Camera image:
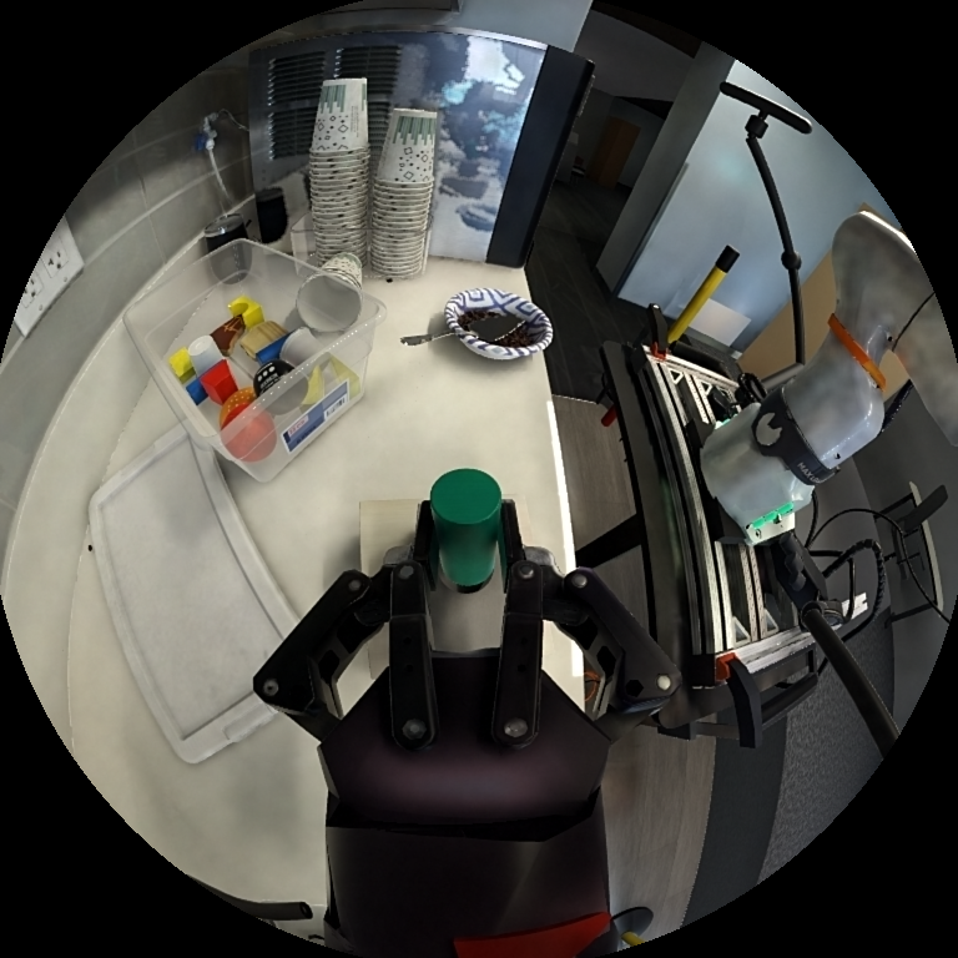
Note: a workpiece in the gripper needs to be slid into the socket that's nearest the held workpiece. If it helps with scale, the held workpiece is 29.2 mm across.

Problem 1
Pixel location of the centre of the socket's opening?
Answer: [465, 565]

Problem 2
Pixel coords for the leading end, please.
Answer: [467, 561]

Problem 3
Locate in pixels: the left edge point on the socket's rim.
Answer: [436, 563]

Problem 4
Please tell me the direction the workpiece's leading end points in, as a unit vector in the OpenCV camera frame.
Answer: [-0.01, 0.65, 0.76]

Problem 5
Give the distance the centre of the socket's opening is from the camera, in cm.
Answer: 19.6 cm

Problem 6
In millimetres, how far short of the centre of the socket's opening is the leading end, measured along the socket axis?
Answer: Hard to tell at this size: probably 0 to 19 mm. A closer look would help.

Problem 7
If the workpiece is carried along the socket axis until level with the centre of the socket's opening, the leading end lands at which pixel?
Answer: [465, 565]

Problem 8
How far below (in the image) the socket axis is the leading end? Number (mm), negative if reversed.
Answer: 0

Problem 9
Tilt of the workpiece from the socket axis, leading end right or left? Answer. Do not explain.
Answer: Right

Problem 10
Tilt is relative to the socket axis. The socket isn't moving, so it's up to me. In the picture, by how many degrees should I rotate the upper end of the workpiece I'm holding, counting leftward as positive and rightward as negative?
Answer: -10°

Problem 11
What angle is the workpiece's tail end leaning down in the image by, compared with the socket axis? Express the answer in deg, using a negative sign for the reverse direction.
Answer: -13

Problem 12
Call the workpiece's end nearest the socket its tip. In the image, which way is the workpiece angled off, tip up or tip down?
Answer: Tip down
